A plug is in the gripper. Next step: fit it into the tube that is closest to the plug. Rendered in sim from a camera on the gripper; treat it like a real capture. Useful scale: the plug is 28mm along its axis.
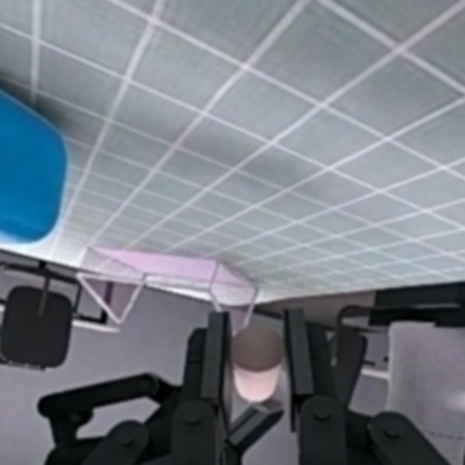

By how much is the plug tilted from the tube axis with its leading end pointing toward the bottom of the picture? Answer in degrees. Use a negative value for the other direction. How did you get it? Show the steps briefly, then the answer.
Leading end at x=255, y=384
20 mm back along its center line: x=256, y=358
If it were straight, that would be at x=261, y=387
The difference has a component of 28.6 px toward the top of the picture
At about 2.79 px/mm, that's 28.6 / 2.79 = 10.3 mm
Its back end leans asin(10.3 / 20) = 31° that way, so its leading end points toward the bottom of the picture
Answer: 31

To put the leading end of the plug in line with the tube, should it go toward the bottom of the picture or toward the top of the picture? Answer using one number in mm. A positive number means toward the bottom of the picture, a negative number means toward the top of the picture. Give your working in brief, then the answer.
Leading end at x=255, y=384, tube at x=269, y=389
Gap along the axis ≈ 5.5 mm
Pushed straight in, it lands at x=254, y=383
Its miss has a component of 5.8 px toward the top of the picture
Scale that way ≈ 2.44 px/mm
Offset = 5.8 / 2.44 = 2.4 mm
Answer: 2.4

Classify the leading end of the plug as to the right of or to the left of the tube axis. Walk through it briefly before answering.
Leading end at x=255, y=384, tube at x=269, y=389
Gap along the axis ≈ 5.5 mm
Pushed straight in, it lands at x=254, y=383
Its miss has a component of 15.0 px to the left
Scale that way ≈ 2.42 px/mm
Offset = 15.0 / 2.42 = 6.2 mm
Answer: left

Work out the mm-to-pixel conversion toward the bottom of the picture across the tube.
2.4

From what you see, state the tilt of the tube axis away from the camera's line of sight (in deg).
8 degrees

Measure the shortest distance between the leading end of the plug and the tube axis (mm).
6.6 mm
